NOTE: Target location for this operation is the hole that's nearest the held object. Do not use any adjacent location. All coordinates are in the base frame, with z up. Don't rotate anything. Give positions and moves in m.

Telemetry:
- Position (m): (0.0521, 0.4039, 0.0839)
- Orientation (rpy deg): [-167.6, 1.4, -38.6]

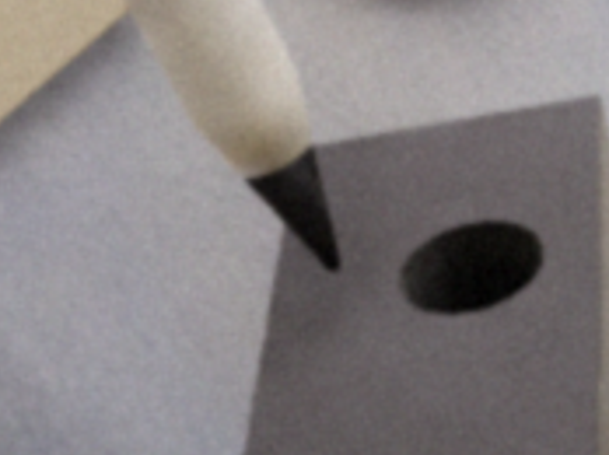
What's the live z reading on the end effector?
0.0839
